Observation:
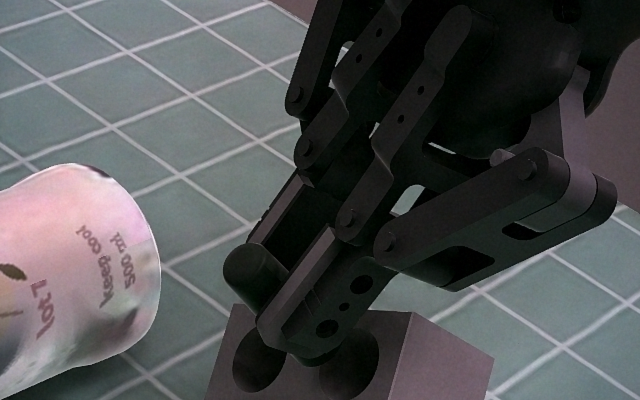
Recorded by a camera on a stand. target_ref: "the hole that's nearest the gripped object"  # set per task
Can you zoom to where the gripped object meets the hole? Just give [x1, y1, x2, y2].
[160, 90, 470, 400]
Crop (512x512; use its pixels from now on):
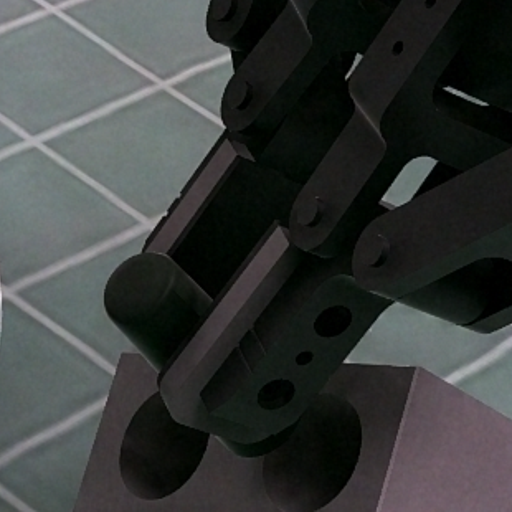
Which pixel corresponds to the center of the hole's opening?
(311, 453)
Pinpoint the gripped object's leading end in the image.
(262, 416)
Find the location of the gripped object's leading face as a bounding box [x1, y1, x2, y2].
[221, 376, 303, 457]
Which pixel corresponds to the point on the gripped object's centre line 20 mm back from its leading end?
(204, 355)
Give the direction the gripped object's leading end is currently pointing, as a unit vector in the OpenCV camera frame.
[0.48, 0.56, 0.67]
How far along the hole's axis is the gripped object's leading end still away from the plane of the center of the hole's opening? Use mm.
6.0 mm
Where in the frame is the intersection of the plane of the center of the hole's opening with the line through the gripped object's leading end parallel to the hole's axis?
(284, 428)
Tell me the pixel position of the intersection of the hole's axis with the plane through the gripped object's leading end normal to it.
(289, 441)
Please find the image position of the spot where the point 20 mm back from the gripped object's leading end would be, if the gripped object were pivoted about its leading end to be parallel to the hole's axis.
(184, 375)
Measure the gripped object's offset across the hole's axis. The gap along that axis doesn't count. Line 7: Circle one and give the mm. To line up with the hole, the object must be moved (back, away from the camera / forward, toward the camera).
Forward, toward the camera, 8.9 mm
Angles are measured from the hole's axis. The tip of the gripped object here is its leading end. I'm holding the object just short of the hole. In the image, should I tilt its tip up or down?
Up
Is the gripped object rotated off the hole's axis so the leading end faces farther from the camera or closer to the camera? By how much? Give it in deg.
4° farther
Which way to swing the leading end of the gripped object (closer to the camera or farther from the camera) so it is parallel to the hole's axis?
closer
